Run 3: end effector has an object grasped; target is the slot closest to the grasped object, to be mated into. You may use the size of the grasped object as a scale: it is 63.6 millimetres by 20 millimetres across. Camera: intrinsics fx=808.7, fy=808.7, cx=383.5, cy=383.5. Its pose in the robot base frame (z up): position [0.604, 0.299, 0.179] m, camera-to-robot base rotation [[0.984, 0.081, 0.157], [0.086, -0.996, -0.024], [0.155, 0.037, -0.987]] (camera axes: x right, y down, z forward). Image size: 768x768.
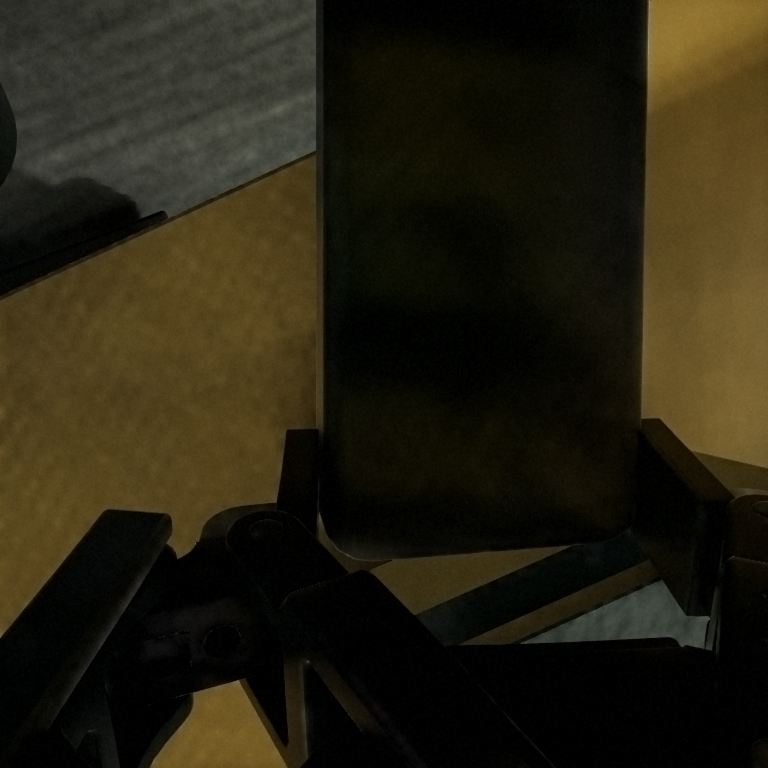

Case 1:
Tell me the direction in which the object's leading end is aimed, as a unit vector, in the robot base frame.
[0.11, -0.99, -0.11]
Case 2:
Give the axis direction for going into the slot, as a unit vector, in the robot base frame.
[0.44, -0.90, 0.00]
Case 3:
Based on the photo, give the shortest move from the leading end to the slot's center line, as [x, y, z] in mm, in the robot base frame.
[8.8, 4.3, -3.7]
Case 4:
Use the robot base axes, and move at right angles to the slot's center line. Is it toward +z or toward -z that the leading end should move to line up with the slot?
-z
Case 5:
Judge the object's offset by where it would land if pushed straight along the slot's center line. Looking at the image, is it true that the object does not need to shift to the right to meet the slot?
No
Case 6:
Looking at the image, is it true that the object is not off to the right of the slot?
Yes
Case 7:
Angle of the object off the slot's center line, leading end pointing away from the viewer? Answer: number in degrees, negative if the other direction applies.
2
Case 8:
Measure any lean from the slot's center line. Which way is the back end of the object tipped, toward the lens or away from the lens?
Toward the lens
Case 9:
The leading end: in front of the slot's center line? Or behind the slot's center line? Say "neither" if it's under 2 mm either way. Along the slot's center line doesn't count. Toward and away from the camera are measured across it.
in front
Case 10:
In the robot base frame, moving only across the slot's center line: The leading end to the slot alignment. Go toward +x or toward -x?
+x
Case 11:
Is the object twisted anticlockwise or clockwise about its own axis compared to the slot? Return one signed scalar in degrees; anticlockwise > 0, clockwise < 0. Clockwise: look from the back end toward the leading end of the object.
-1
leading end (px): [473, 541]
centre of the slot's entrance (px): [535, 584]
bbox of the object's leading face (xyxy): [337, 519, 619, 567]
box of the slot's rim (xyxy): [381, 512, 703, 670]
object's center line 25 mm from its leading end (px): [474, 421]
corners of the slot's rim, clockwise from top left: [381, 629], [648, 512], [703, 535], [399, 670]
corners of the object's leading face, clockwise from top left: [337, 534], [581, 519], [619, 548], [346, 567]
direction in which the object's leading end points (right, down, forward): [0.01, 0.99, 0.15]
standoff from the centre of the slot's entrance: 15.3 mm
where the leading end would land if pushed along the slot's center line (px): [499, 608]
